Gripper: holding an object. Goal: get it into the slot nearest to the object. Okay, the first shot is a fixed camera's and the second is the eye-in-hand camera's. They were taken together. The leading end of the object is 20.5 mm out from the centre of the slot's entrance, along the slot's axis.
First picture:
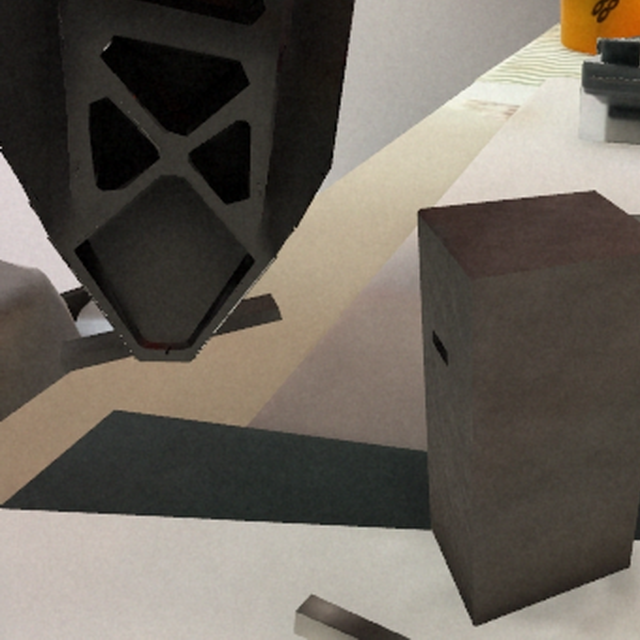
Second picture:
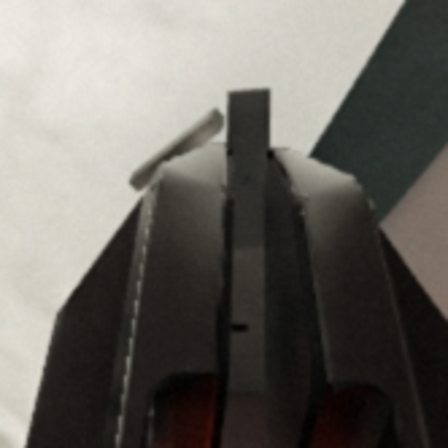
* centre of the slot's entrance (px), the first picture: (439, 346)
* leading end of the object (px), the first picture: (277, 305)
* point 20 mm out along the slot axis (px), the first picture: (293, 375)
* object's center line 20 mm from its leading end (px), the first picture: (97, 349)
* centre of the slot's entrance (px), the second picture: (226, 327)
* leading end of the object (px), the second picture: (246, 247)
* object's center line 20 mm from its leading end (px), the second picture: (246, 113)
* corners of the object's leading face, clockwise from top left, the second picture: (225, 246), (266, 244), (268, 248), (226, 250)
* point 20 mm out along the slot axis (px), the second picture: (229, 222)
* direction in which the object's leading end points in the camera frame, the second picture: [0.01, 0.98, 0.21]
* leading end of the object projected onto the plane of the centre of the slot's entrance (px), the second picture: (242, 360)
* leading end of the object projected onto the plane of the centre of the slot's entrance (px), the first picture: (432, 281)
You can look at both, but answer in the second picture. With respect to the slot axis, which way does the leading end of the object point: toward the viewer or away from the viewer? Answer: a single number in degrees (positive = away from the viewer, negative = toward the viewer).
-5.3
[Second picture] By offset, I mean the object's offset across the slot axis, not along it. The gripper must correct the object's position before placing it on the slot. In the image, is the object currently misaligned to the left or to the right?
To the right
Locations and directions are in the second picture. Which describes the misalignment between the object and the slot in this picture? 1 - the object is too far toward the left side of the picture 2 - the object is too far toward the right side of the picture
2
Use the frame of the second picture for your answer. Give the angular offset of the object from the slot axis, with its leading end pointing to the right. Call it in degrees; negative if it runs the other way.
+1.5
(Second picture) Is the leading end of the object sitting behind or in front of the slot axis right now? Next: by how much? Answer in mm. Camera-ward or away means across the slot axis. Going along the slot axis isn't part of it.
in front, 9.4 mm
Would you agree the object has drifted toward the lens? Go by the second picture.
Yes
